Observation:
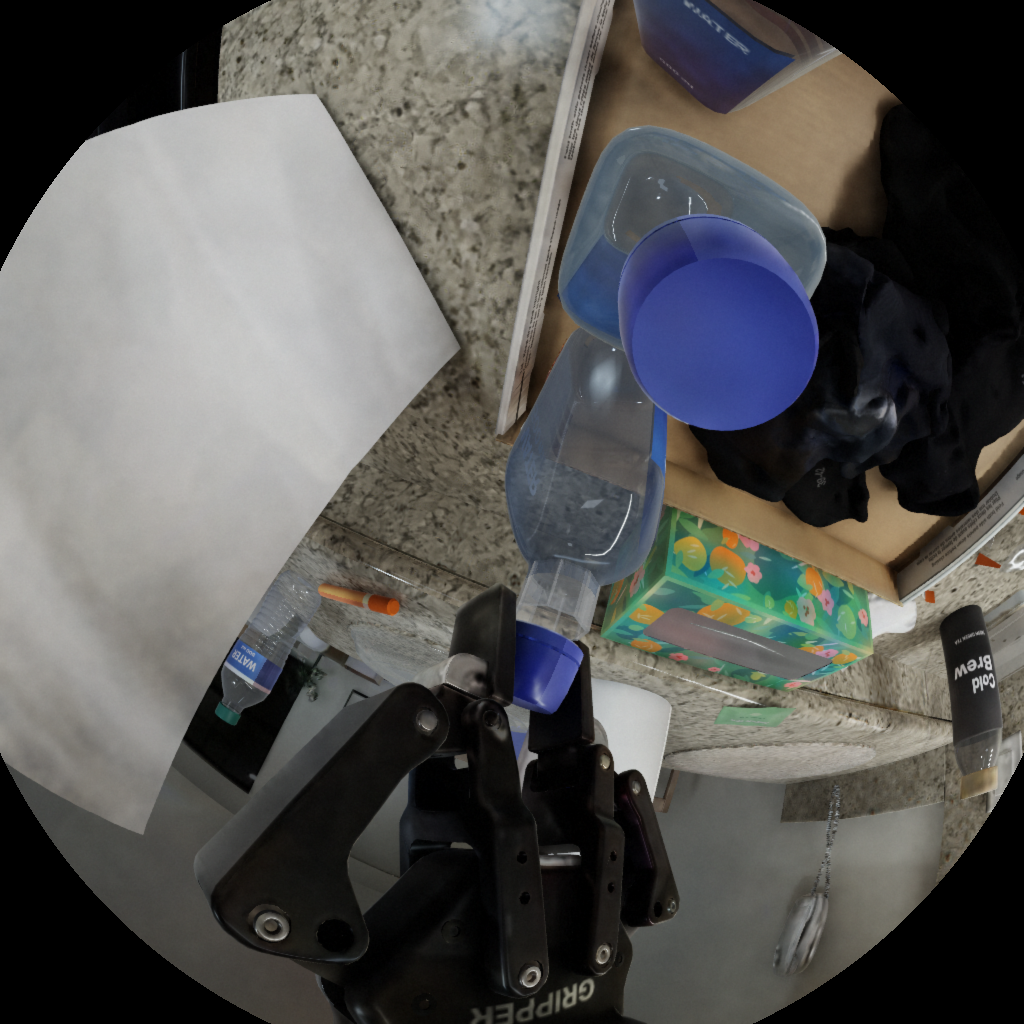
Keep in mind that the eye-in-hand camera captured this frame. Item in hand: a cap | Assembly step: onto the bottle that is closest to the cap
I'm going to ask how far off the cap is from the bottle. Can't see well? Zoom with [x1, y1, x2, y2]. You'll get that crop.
[470, 550, 630, 710]
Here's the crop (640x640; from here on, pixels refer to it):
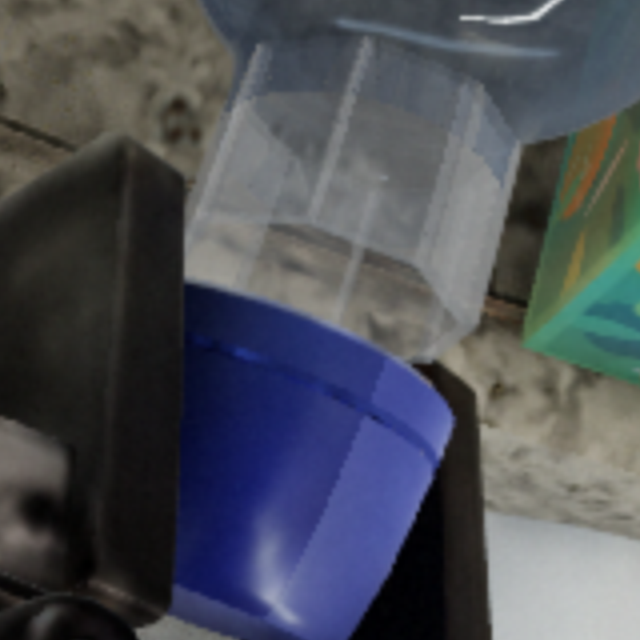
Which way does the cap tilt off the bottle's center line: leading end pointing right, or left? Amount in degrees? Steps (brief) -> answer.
Leading end at (268, 353)
20 mm back along its center line: (177, 583)
If it were straight, that would be at (188, 581)
The difference has a component of 9.9 px left
At about 13.21 px/mm, that's 9.9 / 13.21 = 0.7 mm
Its rear end leans asin(0.7 / 20) = 2° that way, so its leading end points right
So: right, 2 degrees
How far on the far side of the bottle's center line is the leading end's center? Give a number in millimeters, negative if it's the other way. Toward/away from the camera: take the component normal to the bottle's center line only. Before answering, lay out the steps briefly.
Leading end at (268, 353), bottle at (319, 293)
Gap along the axis ≈ 5.8 mm
Pushed straight on, it lands at (289, 292)
Its miss has a component of 7.6 px farther from the camera
Scale that way ≈ 5.02 px/mm
Offset = 7.6 / 5.02 = 1.5 mm
So: +1.5
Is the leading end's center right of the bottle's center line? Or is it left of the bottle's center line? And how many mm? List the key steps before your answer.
Leading end at (268, 353), bottle at (319, 293)
Gap along the axis ≈ 5.8 mm
Pushed straight on, it lands at (289, 292)
Its miss has a component of 28.2 px left
Scale that way ≈ 12.26 px/mm
Offset = 28.2 / 12.26 = 2.3 mm
So: left, 2.3 mm
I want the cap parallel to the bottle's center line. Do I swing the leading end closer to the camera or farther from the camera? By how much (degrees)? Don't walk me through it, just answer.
farther, 6 degrees
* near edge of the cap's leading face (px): (284, 297)
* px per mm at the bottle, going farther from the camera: 5.1
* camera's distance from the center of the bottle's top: 12.8 cm
